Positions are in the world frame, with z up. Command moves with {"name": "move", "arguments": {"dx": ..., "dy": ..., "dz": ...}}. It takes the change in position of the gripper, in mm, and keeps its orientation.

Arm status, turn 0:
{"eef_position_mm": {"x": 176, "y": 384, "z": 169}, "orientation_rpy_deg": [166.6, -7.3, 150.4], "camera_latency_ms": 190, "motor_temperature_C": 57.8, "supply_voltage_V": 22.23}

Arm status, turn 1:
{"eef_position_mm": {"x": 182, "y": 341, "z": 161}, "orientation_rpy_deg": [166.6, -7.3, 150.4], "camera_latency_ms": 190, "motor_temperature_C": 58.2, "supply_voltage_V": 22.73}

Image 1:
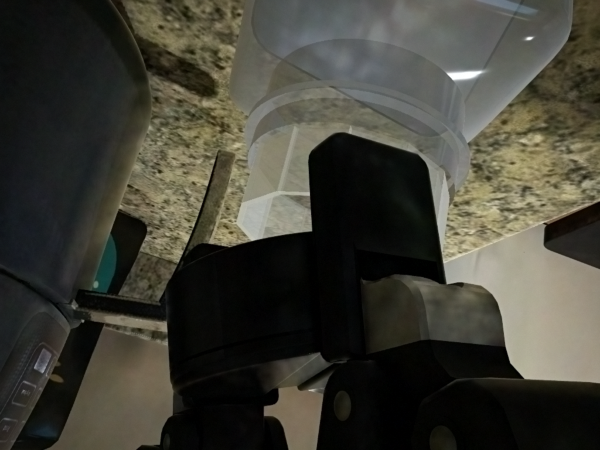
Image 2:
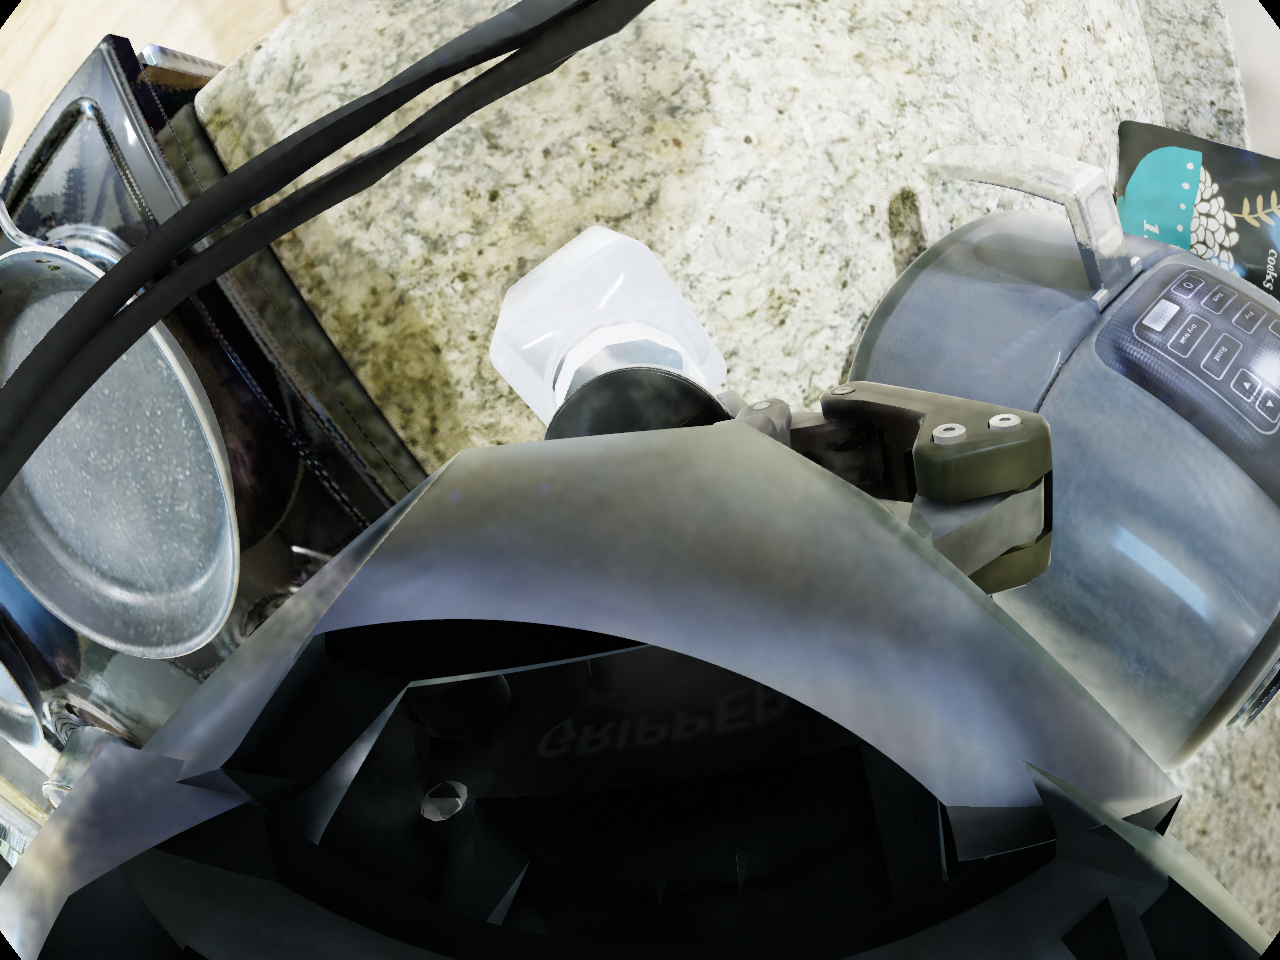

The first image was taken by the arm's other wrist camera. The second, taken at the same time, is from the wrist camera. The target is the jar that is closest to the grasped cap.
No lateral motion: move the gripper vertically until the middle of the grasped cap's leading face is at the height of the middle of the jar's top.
{"name": "move", "arguments": {"dx": 0, "dy": 0, "dz": -12}}
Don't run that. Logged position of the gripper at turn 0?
{"x": 176, "y": 384, "z": 169}
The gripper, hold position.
{"name": "move", "arguments": {"dx": 0, "dy": 0, "dz": 0}}
